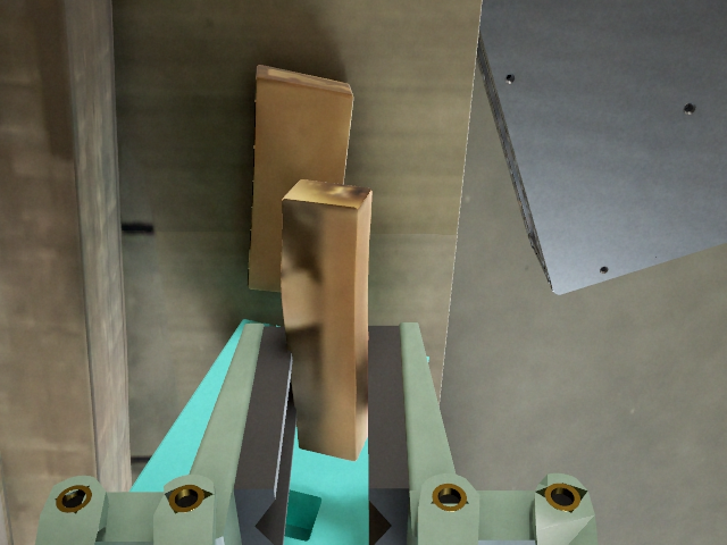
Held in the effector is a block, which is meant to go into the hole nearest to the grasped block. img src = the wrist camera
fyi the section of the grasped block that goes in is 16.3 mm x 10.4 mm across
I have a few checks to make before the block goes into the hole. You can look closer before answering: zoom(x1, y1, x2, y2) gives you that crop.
zoom(100, 185, 460, 545)
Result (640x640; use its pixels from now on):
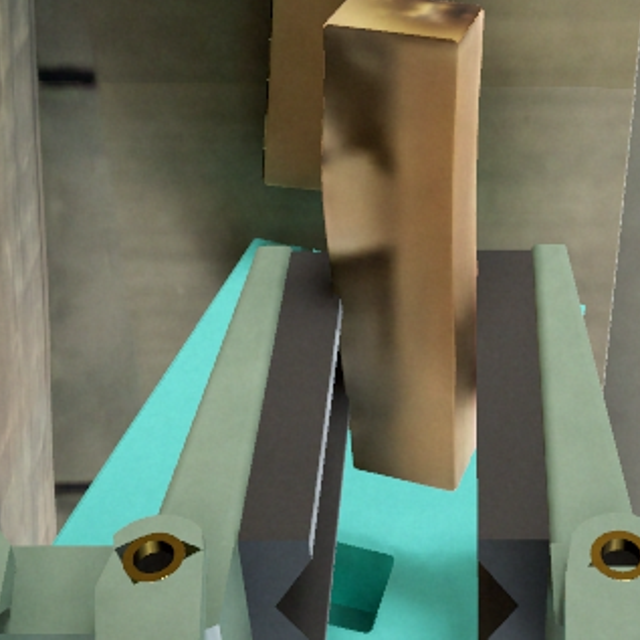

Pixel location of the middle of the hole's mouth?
(315, 576)

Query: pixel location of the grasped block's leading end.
(415, 458)

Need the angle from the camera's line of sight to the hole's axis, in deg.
42.2°

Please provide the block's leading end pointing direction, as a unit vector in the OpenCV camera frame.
[0.01, 0.84, 0.54]

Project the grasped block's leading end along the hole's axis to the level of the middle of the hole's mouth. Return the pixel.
(403, 580)

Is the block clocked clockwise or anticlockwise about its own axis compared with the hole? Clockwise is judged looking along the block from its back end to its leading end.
clockwise

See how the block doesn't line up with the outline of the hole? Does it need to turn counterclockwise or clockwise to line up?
counterclockwise

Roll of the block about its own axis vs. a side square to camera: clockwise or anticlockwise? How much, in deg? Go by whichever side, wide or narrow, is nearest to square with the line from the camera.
clockwise, 23.5°

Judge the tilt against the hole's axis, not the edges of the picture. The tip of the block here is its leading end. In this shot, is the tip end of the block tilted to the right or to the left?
It's tilted to the right.

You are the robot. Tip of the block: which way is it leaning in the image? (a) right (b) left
a

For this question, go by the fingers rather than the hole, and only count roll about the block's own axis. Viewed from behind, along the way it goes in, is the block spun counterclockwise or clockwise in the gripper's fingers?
clockwise

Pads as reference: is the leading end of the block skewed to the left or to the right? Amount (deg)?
0.0°

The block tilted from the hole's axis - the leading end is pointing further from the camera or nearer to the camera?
further

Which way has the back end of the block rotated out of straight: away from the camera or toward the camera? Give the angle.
Toward the camera, 2.9°
